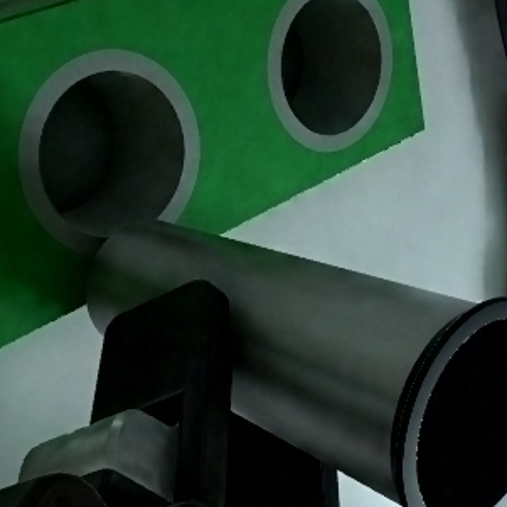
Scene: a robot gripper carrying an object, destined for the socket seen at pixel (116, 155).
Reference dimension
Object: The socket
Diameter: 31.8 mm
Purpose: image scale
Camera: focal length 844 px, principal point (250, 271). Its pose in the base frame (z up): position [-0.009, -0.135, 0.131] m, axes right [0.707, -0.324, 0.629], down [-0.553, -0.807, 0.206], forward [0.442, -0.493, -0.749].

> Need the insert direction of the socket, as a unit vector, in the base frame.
[0.00, 0.00, -1.00]
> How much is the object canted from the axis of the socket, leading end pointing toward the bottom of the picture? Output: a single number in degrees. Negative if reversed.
0.1
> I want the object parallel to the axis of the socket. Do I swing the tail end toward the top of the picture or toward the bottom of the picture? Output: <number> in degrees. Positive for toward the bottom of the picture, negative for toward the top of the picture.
0.1
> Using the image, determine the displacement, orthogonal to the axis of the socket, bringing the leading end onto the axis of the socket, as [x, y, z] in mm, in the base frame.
[7.0, 25.3, 0.0]
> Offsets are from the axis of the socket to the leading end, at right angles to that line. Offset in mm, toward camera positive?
-13.7 mm
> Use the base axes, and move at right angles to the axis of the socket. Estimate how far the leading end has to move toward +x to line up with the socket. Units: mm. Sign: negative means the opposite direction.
7.0
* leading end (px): (143, 284)
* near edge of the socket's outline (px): (42, 128)
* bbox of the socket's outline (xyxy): [39, 70, 184, 237]
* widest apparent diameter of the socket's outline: 167 px
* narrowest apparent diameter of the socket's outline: 145 px
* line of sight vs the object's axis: 35.1°
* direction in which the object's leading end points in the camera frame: [-0.63, -0.20, 0.75]
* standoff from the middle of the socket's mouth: 1.5 mm
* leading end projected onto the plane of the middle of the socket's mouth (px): (139, 282)
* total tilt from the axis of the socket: 0.2°
